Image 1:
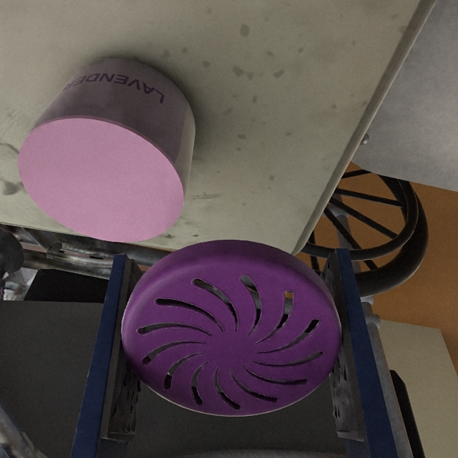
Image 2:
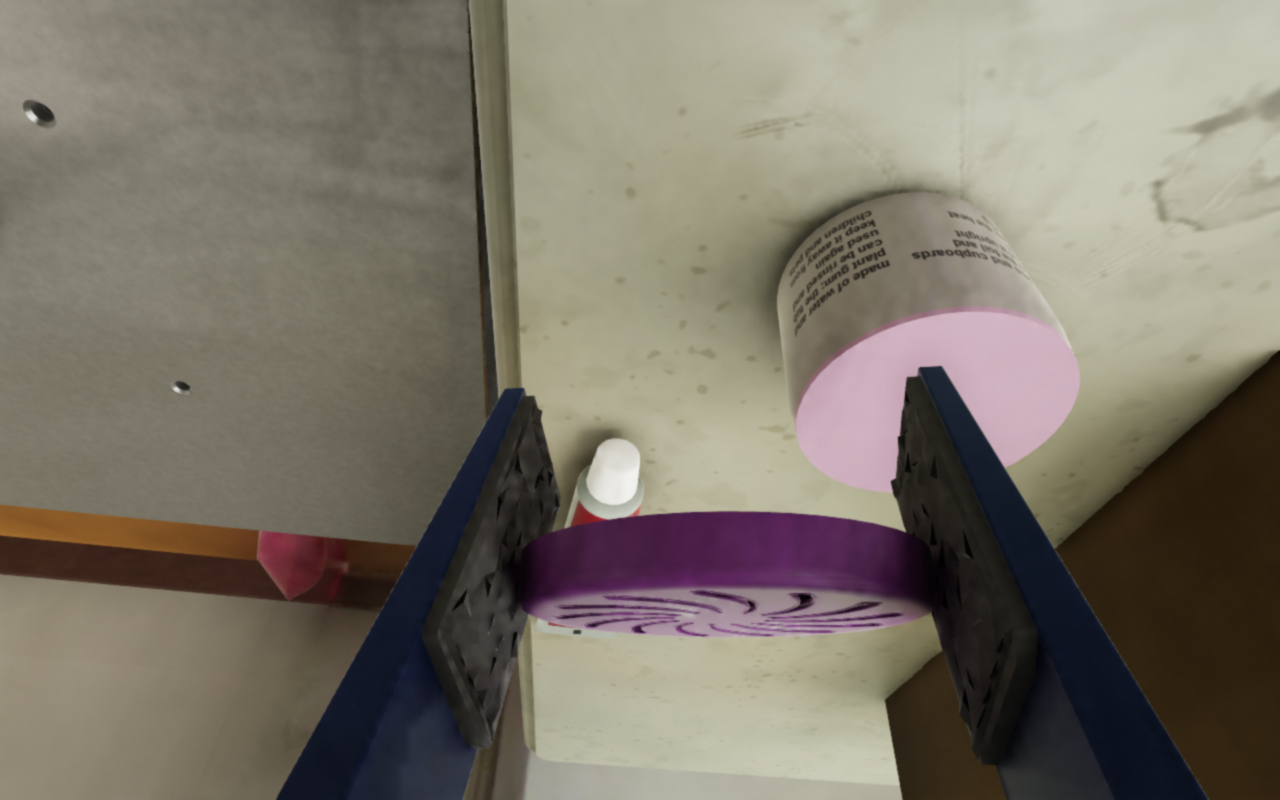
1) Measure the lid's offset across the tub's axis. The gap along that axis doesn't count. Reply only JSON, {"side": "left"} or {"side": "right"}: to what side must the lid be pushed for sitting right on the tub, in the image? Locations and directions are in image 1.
{"side": "left"}
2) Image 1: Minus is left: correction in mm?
-49.1 mm
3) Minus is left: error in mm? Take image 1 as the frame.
49.1 mm
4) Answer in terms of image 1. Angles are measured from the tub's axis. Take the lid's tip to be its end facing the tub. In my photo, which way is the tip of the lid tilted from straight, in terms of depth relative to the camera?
Away from the camera
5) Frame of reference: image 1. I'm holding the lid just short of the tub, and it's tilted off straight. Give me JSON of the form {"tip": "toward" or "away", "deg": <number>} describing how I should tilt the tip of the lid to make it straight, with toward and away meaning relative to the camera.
{"tip": "toward", "deg": 18}
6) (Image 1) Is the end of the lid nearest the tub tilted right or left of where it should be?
right
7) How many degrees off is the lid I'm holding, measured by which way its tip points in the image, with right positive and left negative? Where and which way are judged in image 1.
4°
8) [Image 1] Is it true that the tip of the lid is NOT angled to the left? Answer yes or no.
yes
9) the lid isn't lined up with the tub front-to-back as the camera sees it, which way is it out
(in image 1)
back, away from the camera
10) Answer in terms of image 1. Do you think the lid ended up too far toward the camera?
No
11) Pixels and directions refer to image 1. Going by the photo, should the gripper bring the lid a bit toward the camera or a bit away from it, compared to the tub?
A bit toward the camera, 2.7 mm.
